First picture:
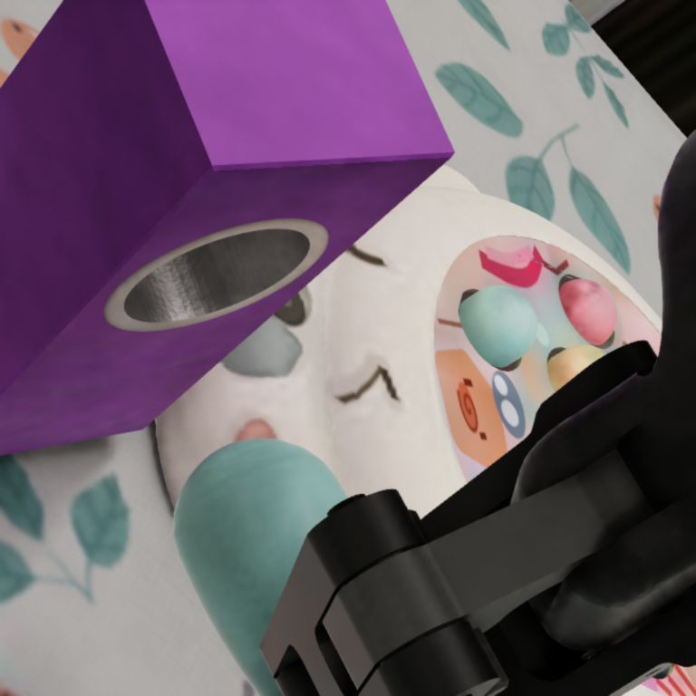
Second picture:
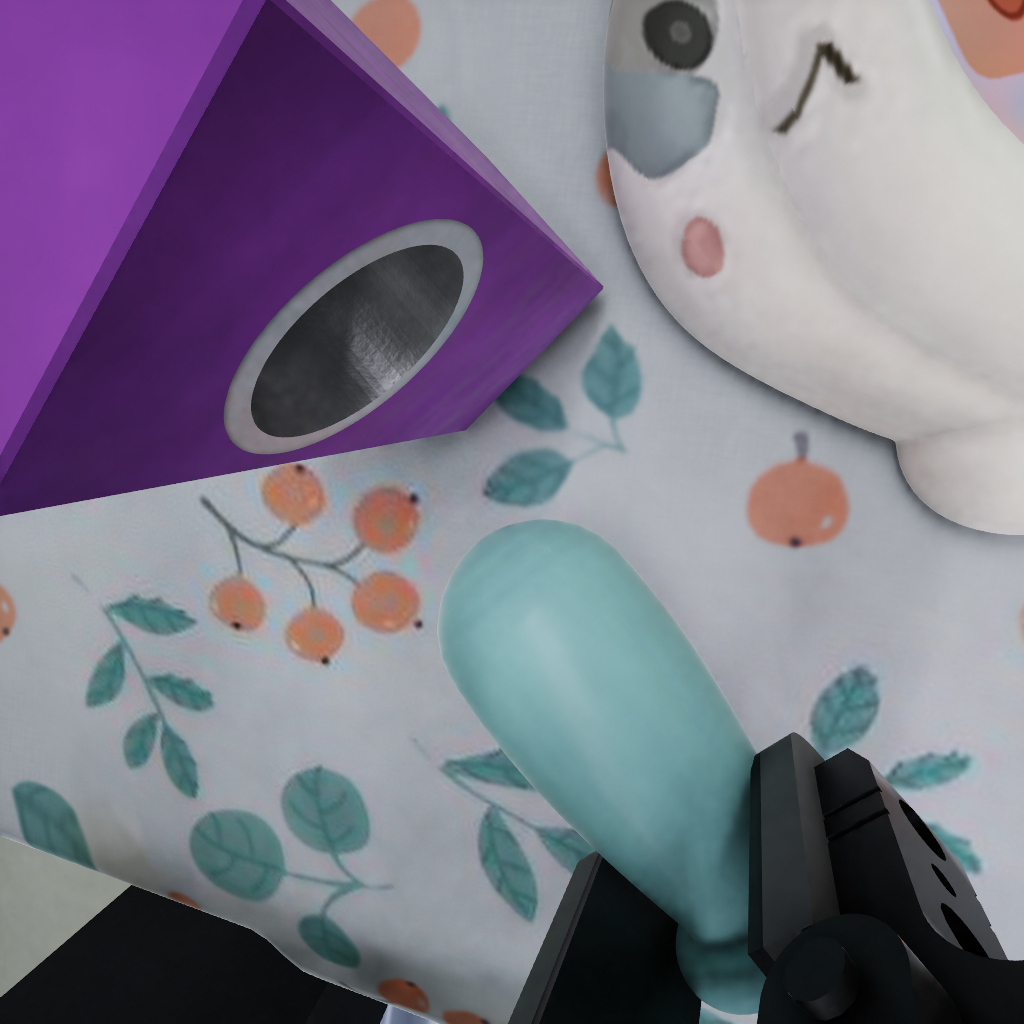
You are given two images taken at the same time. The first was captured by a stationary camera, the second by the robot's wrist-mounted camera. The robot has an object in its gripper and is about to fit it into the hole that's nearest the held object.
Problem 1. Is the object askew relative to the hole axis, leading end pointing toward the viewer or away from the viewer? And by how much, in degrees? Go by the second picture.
8° away

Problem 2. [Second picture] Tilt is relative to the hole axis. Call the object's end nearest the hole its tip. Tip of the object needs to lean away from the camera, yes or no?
No

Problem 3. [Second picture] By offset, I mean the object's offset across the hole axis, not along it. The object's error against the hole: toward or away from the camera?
Away

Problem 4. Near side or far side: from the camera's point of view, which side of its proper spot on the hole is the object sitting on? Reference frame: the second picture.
Far side

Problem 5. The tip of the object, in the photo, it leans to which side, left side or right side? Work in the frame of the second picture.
right

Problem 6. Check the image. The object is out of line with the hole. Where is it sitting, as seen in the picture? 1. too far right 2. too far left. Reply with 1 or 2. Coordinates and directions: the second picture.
2

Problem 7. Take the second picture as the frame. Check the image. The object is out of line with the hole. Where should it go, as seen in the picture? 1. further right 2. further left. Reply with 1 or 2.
1

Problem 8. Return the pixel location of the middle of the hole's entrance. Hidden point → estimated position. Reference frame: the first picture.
(218, 277)

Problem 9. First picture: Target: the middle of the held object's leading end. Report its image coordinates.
(224, 451)

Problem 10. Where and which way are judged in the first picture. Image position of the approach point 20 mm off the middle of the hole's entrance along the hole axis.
(255, 369)

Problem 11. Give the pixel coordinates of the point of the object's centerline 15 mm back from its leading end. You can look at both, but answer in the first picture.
(259, 519)

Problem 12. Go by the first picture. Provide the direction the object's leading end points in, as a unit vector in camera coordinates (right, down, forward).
[-0.46, -0.82, 0.35]

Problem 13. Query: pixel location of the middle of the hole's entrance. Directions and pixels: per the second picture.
(365, 350)

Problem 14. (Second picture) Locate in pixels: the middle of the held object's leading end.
(479, 542)

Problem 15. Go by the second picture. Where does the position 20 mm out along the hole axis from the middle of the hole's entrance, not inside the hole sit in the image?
(450, 449)

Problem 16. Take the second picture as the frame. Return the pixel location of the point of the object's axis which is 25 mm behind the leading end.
(576, 666)

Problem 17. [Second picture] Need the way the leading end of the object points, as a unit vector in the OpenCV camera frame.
[-0.61, -0.77, 0.19]

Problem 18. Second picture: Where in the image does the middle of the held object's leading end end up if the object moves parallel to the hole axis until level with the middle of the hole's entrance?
(352, 393)

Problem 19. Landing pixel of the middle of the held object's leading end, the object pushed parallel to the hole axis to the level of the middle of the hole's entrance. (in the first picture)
(163, 296)

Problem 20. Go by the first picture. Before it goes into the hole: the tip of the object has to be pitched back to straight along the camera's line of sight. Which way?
Toward the lens

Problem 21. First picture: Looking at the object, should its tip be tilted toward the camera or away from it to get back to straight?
toward
